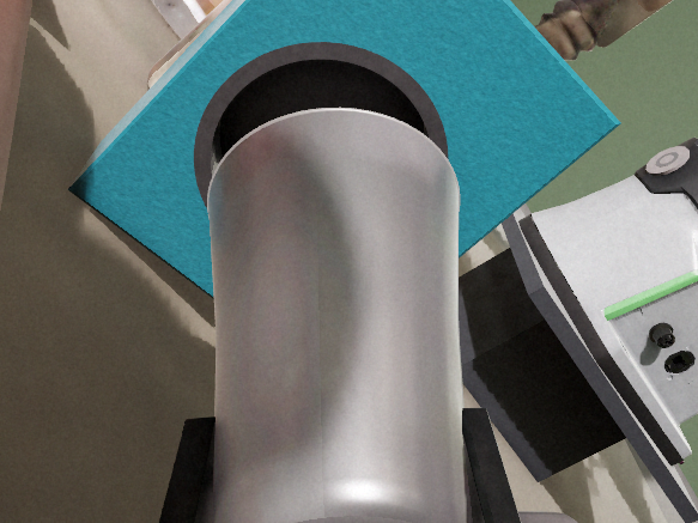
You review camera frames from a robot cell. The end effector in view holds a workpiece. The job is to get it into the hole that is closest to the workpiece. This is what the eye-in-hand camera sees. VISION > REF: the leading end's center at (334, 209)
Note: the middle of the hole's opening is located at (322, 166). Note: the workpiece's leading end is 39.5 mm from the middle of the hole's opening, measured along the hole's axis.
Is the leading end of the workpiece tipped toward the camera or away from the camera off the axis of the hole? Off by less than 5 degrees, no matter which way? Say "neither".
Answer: toward
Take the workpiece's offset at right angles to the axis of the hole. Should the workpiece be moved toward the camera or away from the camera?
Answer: away from the camera
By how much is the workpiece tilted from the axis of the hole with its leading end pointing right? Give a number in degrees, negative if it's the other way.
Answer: -1
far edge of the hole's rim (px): (322, 260)
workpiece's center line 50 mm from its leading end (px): (338, 342)
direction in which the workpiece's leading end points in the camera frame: [-0.05, -0.65, 0.76]
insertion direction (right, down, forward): [-0.04, -0.43, 0.90]
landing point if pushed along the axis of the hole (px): (333, 157)
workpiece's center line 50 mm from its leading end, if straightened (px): (336, 304)
